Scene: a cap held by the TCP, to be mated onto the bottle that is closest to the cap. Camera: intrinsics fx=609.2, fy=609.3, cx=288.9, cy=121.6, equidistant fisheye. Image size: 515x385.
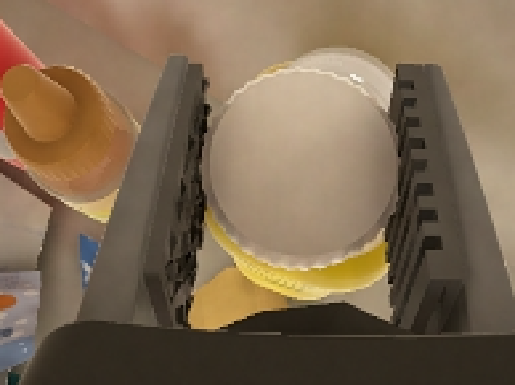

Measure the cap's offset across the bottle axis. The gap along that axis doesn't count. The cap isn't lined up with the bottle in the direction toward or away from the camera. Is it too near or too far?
Too near
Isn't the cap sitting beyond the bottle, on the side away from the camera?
No
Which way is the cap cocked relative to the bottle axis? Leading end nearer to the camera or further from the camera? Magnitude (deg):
2 degrees further
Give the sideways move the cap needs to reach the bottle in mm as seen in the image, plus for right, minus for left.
+3.3 mm
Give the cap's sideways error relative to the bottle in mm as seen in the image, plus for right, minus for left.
-3.3 mm
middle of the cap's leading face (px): x=299, y=180
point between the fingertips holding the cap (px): x=302, y=117
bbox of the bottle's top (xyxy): [271, 46, 407, 177]
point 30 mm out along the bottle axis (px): x=364, y=38
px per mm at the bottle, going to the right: 5.5
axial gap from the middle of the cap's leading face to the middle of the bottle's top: 4.4 mm
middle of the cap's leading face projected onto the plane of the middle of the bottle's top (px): x=298, y=185
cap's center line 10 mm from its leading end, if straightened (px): x=302, y=166
